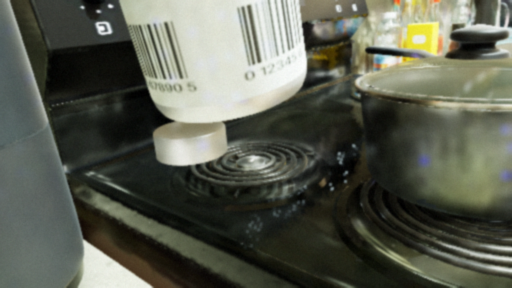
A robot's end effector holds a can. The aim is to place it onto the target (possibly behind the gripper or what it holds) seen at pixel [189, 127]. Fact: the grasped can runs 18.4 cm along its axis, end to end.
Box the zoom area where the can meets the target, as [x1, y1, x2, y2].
[100, 0, 380, 280]
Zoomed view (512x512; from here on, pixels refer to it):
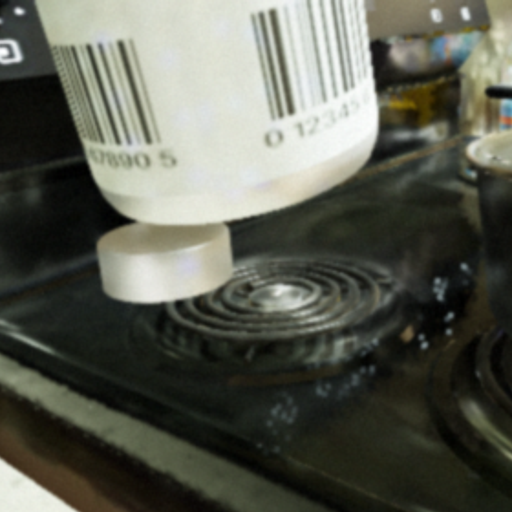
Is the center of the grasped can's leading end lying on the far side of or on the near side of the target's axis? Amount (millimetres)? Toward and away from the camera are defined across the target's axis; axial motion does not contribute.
Near side, 4 mm
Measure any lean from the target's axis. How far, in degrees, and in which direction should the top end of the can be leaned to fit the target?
7.3° to the right
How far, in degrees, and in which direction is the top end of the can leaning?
7.3° to the left
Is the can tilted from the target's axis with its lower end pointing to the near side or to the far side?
Far side
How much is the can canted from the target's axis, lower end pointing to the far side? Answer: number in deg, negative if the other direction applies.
7.1
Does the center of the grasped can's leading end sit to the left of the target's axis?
No
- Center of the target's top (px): [162, 232]
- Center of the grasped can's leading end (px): [242, 169]
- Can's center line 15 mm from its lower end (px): [224, 91]
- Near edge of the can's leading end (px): [259, 217]
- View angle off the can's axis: 71.8°
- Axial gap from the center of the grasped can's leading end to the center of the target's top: 12 mm
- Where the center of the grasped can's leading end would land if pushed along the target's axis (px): [248, 228]
